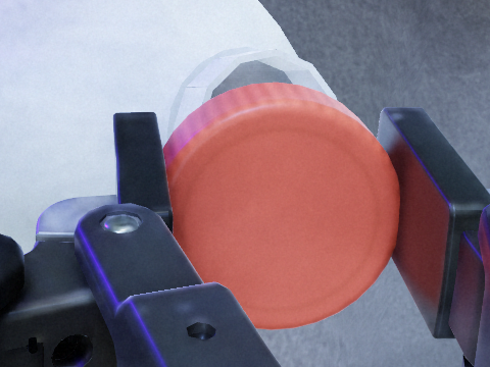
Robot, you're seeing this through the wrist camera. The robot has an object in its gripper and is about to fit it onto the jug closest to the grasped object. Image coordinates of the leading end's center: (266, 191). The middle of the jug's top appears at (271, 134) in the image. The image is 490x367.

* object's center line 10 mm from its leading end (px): (276, 214)
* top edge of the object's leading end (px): (283, 80)
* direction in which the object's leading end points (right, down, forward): [-0.01, -0.27, 0.96]
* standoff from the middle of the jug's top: 21 mm
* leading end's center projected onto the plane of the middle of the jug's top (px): (205, 183)
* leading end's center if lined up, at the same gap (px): (337, 138)
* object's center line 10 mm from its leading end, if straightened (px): (299, 196)

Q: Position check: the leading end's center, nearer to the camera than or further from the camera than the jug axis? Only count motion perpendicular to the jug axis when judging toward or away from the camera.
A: nearer

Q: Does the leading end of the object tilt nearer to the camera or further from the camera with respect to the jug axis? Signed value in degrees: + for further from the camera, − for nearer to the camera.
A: +21

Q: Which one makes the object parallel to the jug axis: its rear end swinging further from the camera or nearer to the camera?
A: further

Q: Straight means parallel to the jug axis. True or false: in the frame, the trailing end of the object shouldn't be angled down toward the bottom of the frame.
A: True
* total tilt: 28°
